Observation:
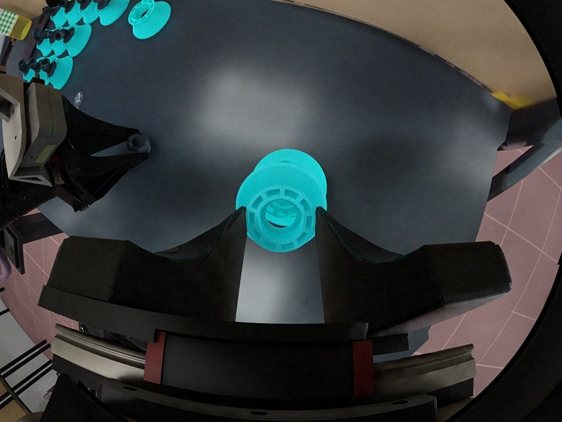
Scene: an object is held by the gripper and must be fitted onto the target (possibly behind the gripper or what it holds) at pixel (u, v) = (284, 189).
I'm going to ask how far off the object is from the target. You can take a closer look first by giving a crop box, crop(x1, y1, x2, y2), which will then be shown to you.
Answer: crop(190, 100, 360, 270)
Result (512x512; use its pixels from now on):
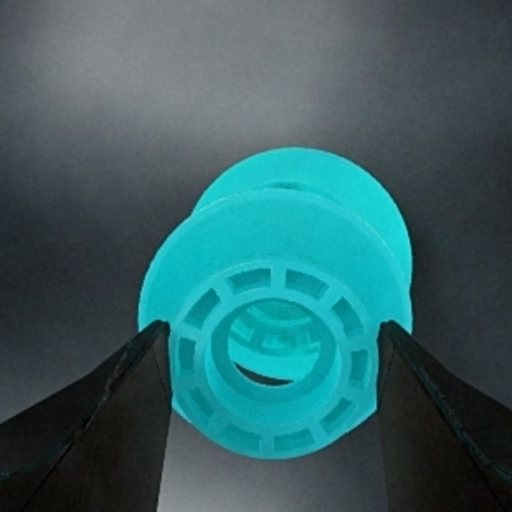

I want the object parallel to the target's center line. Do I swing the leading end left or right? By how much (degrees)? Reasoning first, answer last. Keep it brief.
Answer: Leading end at [274, 325]
20 mm back along its center line: [273, 354]
If it were straight, that would be at [261, 338]
The difference has a component of 10.9 px right
At about 4.87 px/mm, that's 10.9 / 4.87 = 2.2 mm
Its tail end leans asin(2.2 / 20) = 6° that way, so its leading end points left
=> Right, 6°

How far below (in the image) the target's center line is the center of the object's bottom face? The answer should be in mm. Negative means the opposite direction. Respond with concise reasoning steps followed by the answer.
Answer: Leading end at [274, 325], target at [283, 270]
Gap along the axis ≈ 7.2 mm
Pushed straight on, it lands at [278, 321]
Its miss has a component of 51.2 px down in the image
Scale that way ≈ 4.21 px/mm
Offset = 51.2 / 4.21 = 12.2 mm
=> +12.2

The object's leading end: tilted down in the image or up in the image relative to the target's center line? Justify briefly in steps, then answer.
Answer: Leading end at [274, 325]
20 mm back along its center line: [273, 354]
If it were straight, that would be at [261, 338]
The difference has a component of 16.7 px down in the image
At about 4.88 px/mm, that's 16.7 / 4.88 = 3.4 mm
Its tail end leans asin(3.4 / 20) = 10° that way, so its leading end points up in the image
=> Up
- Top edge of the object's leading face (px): [274, 188]
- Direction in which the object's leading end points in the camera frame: [0.02, -0.31, 0.95]
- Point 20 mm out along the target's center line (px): [272, 275]
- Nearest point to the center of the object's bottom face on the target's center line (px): [280, 272]
